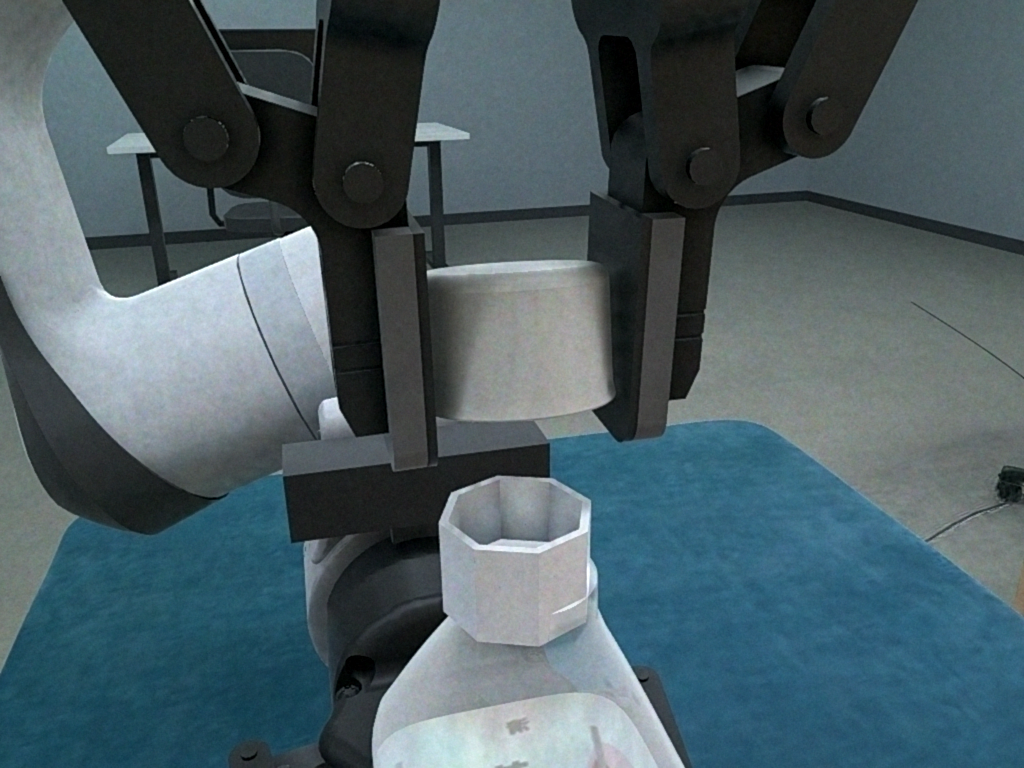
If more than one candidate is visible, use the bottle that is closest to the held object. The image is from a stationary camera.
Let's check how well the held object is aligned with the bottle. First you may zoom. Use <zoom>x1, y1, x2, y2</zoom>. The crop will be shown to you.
<zoom>290, 230, 780, 720</zoom>
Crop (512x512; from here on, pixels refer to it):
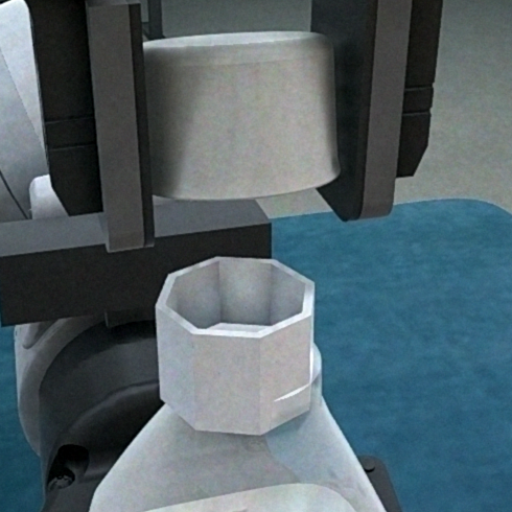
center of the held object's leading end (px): (236, 175)
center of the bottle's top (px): (236, 293)
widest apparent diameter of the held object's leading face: 206 px
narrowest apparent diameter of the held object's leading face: 45 px
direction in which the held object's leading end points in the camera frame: [0.06, 0.98, 0.20]
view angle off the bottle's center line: 60°
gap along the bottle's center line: 19 mm
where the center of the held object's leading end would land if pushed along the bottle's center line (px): (238, 283)
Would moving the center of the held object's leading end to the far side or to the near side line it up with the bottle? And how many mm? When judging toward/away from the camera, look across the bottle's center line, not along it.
near side, 3 mm
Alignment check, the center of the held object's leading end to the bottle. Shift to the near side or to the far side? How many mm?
near side, 3 mm
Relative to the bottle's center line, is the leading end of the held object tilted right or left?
right
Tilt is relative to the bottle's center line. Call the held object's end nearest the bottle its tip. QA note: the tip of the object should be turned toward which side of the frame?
Left
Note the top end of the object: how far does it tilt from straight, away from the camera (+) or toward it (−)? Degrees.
10°
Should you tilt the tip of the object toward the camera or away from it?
away
